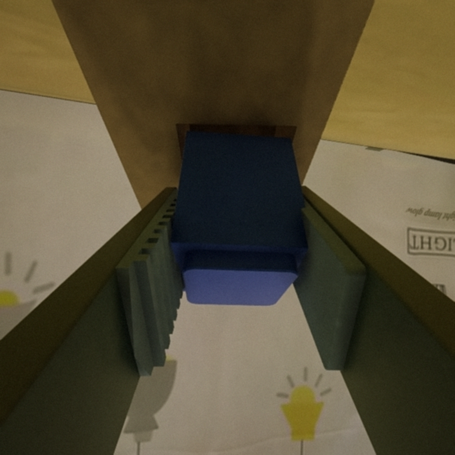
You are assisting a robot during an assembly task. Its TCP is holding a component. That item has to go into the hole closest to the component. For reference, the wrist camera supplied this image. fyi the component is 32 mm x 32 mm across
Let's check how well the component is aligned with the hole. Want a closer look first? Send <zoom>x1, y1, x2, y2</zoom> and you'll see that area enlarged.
<zoom>140, 80, 380, 320</zoom>
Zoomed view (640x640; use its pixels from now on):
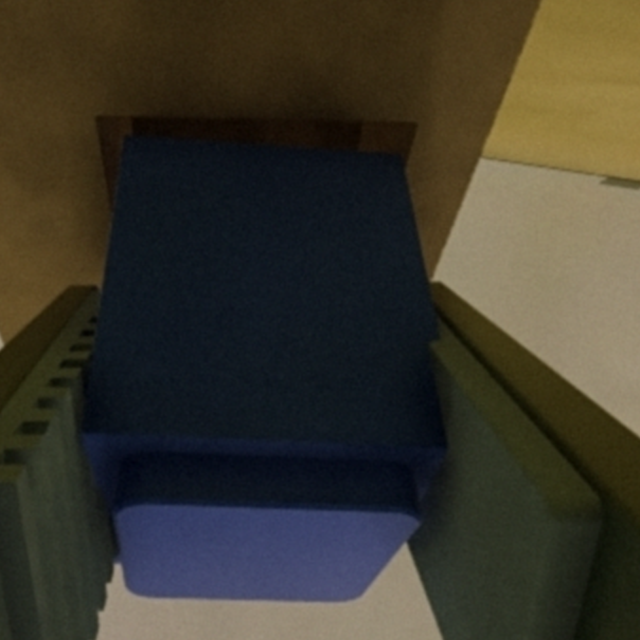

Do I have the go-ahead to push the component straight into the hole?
No. Twist the component 3.2° counterclockwise, as seen from its tail end. Then slide it straight in.

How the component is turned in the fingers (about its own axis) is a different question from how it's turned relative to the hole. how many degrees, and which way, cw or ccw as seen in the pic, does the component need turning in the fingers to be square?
5.5° ccw

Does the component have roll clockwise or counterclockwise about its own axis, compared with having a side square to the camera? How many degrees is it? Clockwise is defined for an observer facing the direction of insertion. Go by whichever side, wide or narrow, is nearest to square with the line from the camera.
clockwise, 6.5°
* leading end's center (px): (250, 245)
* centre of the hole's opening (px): (250, 238)
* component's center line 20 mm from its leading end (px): (252, 368)
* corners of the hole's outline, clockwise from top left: (94, 115), (418, 121), (360, 325), (129, 322)
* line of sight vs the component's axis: 44.5°
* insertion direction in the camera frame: [0.00, -0.84, 0.55]
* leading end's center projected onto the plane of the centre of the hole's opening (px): (250, 242)
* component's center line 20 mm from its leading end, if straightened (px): (253, 368)
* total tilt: 0.2°
